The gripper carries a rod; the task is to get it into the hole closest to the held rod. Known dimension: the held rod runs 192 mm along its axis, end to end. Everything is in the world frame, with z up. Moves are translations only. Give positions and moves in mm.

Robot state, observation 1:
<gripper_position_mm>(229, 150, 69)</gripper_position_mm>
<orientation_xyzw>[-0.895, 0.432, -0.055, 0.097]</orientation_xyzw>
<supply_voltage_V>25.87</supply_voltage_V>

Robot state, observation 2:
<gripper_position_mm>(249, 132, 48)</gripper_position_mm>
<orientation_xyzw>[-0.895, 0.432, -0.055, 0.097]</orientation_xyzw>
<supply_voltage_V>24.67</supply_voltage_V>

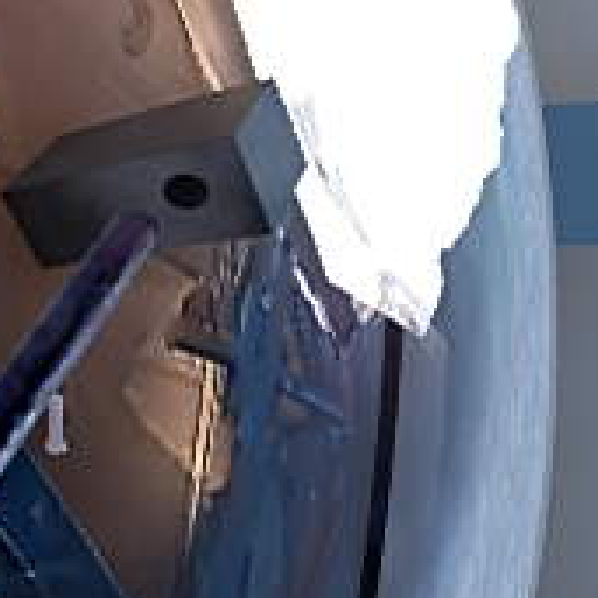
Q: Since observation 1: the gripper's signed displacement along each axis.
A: (20, -18, -21)
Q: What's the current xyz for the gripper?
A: (249, 132, 48)
